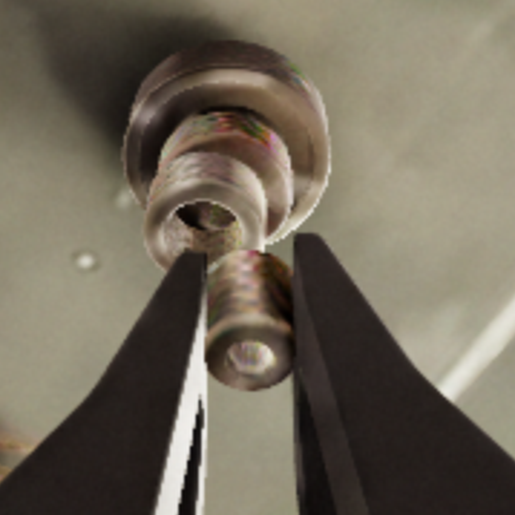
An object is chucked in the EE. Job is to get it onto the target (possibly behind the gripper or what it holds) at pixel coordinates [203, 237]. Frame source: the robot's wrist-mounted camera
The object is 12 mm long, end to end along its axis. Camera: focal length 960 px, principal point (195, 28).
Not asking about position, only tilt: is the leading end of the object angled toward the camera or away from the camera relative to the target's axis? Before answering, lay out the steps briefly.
Leading end at (249, 281)
10 mm back along its center line: (250, 343)
If it were straight, that would be at (249, 335)
The difference has a component of 8.5 px away from the camera
At about 7.14 px/mm, that's 8.5 / 7.14 = 1.2 mm
Its tail end leans asin(1.2 / 10) = 7° that way, so its leading end points toward the camera
Answer: Toward

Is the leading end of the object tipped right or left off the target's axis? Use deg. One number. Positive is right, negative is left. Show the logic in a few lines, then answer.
Leading end at (249, 281)
10 mm back along its center line: (250, 343)
If it were straight, that would be at (249, 335)
The difference has a component of 2.0 px right
At about 8.85 px/mm, that's 2.0 / 8.85 = 0.2 mm
Its tail end leans asin(0.2 / 10) = 1° that way, so its leading end points left
Answer: -1

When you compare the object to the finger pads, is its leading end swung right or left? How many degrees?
0°
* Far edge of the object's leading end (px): (247, 315)
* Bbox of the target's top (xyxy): [141, 184, 265, 289]
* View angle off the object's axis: 43°
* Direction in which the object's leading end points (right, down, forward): [0.04, -0.48, 0.88]
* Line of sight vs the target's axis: 34°
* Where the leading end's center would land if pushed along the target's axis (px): (249, 251)
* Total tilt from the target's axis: 7°
